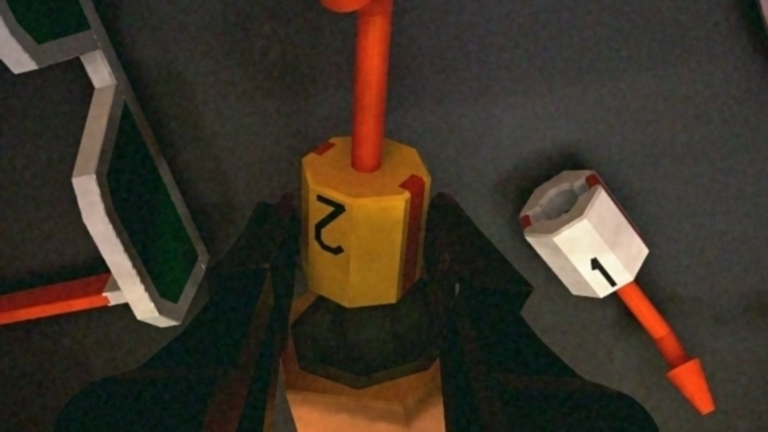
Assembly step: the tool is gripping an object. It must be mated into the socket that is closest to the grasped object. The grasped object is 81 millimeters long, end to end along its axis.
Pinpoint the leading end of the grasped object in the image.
(360, 271)

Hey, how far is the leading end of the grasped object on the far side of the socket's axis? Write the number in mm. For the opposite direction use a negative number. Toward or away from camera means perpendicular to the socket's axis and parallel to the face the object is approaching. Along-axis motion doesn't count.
2

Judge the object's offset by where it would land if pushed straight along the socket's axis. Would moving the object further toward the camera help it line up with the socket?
Yes

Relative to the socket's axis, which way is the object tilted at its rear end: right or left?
Right

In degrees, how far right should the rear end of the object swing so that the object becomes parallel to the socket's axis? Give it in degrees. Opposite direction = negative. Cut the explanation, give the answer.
-12.0

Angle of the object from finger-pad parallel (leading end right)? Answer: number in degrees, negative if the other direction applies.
-0.1

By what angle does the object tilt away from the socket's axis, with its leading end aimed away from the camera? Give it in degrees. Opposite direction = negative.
3.8

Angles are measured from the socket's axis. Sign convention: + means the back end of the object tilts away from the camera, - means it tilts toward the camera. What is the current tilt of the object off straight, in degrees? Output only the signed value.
-3.8

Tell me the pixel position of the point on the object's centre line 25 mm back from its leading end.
(365, 173)

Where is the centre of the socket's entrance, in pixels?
(374, 324)

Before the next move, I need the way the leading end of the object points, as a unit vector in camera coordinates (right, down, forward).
[-0.06, 0.81, 0.58]

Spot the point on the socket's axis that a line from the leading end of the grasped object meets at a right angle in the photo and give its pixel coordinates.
(363, 275)

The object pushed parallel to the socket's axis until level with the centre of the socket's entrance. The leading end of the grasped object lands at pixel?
(370, 319)

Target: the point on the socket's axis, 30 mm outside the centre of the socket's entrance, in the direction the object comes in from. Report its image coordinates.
(350, 213)

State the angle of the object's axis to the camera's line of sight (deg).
50.6 degrees

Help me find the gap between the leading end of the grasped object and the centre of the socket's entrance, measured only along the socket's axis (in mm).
14 mm
